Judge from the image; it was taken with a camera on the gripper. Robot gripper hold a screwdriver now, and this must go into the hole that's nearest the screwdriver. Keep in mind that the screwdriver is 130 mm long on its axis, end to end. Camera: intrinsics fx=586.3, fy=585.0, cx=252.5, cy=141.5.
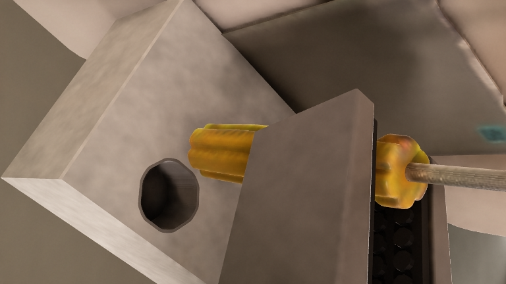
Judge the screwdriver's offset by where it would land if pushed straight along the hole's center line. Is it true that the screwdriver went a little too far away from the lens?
No

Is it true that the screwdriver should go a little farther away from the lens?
Yes

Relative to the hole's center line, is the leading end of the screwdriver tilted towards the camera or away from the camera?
away

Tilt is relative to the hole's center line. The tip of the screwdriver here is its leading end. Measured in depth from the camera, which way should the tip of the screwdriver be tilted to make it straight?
Toward the camera

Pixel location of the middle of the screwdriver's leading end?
x=206, y=149

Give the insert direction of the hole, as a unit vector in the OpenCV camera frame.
[-0.67, 0.04, 0.74]

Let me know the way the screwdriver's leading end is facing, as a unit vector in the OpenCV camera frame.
[-0.61, -0.04, 0.79]

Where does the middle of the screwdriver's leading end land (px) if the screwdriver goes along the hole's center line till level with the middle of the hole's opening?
x=160, y=151
